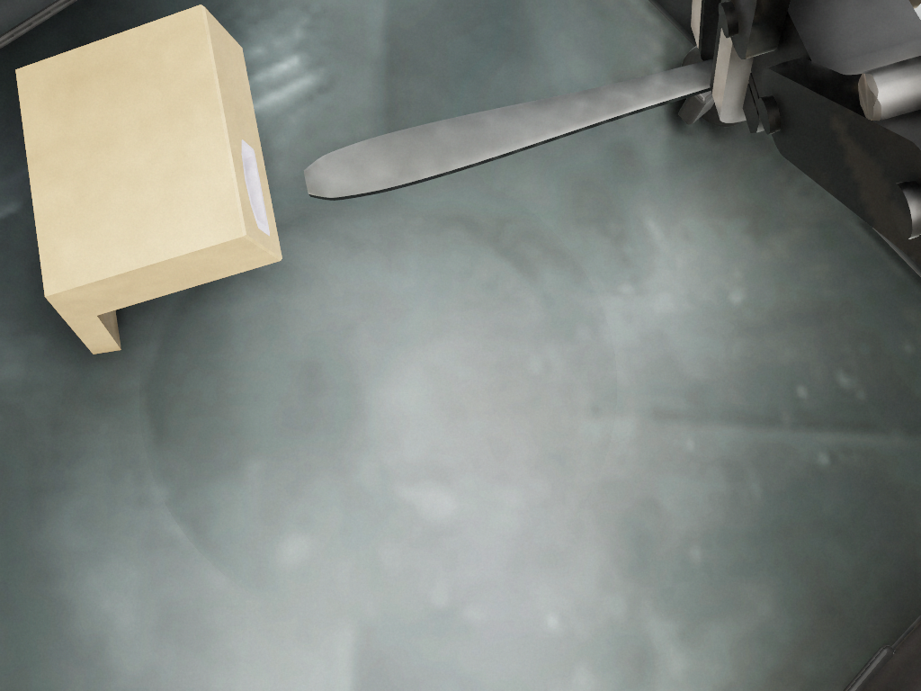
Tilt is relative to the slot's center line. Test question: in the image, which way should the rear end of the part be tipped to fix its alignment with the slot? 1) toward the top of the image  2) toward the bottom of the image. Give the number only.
1

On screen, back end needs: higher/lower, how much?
Higher, 2°

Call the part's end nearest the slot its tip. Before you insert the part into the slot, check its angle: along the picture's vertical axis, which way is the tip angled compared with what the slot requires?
Up

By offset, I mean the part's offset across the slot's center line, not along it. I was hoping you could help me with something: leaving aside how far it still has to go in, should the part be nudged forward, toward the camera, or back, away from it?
forward

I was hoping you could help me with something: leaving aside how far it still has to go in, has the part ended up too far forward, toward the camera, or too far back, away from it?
back

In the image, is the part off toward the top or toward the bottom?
Bottom

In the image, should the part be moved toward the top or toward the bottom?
Top

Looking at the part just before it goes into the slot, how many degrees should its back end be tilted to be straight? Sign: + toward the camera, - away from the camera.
+4°

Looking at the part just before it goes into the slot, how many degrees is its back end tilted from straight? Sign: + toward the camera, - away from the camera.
-4°
